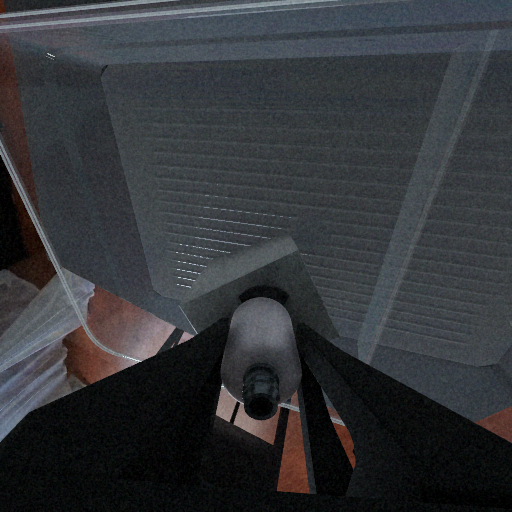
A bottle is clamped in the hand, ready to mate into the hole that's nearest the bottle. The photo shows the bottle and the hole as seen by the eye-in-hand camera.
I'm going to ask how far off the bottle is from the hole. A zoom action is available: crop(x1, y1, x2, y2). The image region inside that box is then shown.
crop(150, 220, 380, 450)
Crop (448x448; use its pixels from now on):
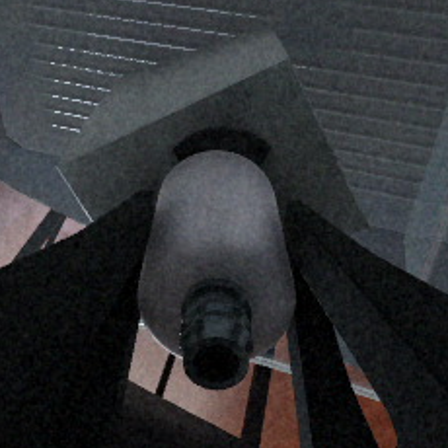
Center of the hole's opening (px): [223, 184]
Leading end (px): [216, 201]
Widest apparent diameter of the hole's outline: 124 px
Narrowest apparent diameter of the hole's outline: 111 px
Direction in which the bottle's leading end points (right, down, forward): [0.02, -0.26, 0.96]
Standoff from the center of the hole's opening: 1.2 mm
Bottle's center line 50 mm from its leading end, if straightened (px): [218, 364]
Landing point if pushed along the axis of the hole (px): [216, 198]
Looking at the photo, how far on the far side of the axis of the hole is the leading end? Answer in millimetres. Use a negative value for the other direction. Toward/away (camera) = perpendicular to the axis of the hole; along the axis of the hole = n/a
4.3
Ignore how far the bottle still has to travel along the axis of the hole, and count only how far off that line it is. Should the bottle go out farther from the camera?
No
